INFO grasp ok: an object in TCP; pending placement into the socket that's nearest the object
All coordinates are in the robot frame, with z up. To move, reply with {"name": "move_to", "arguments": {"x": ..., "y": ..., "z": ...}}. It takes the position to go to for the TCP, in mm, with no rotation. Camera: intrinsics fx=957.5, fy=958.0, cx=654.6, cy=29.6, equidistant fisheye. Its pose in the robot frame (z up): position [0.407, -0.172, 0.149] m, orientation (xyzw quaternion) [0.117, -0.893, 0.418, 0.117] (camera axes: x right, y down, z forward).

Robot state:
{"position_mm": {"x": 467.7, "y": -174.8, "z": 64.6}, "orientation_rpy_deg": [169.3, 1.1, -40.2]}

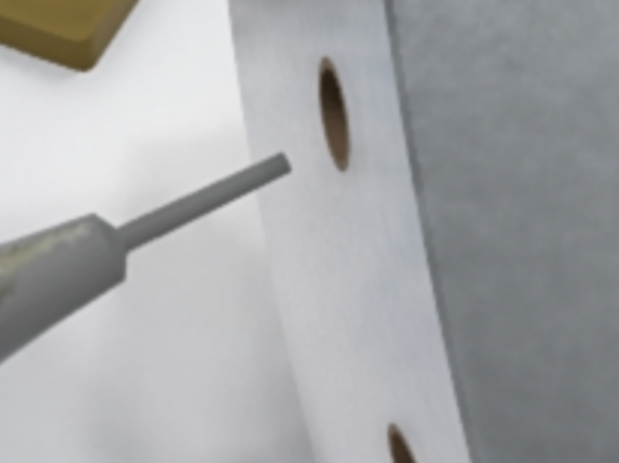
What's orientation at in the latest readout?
[169.3, 1.1, -40.2]
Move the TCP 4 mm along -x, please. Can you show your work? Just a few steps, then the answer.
Now at {"x": 467.7, "y": -174.8, "z": 64.6}
Move by {"x": -4.0, "y": 0.0, "z": 0.0}
x: 467.7 - 4.0 = 463.7
y: -174.8 + 0.0 = -174.8
z: 64.6 + 0.0 = 64.6
Answer: {"name": "move_to", "arguments": {"x": 463.7, "y": -174.8, "z": 64.6}}
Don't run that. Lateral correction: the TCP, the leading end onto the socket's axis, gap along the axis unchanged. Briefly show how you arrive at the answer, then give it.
Now at {"x": 467.7, "y": -174.8, "z": 64.6}
Move by {"x": 1.4, "y": -1.9, "z": 2.7}
x: 467.7 + 1.4 = 469.1
y: -174.8 - 1.9 = -176.7
z: 64.6 + 2.7 = 67.3
Answer: {"name": "move_to", "arguments": {"x": 469.1, "y": -176.7, "z": 67.3}}
